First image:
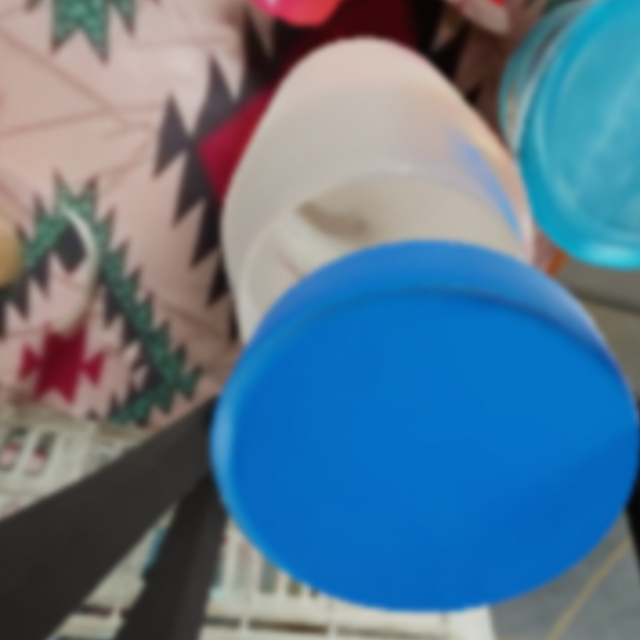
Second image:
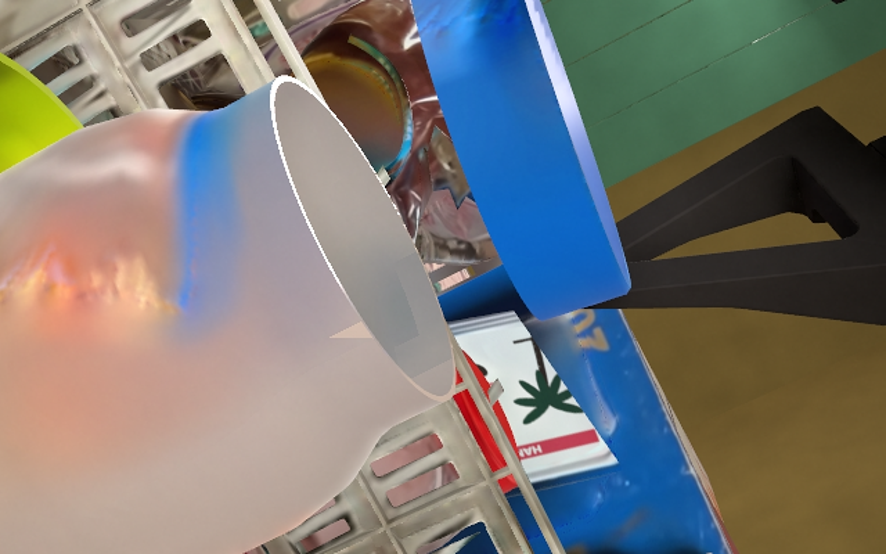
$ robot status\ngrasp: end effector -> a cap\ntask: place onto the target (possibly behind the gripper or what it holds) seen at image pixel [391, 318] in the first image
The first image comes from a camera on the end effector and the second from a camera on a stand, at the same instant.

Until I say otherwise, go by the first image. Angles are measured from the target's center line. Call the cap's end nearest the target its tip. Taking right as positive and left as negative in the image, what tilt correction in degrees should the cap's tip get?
-6°
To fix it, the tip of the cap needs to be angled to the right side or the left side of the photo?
It needs to be angled to the left side.
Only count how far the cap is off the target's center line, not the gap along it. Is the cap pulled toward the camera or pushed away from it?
pushed
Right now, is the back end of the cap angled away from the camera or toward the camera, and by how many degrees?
Toward the camera, 6 degrees
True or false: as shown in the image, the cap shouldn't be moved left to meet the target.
False
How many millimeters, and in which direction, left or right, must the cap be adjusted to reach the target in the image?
4.4 mm, left
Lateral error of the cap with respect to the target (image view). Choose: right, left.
Right
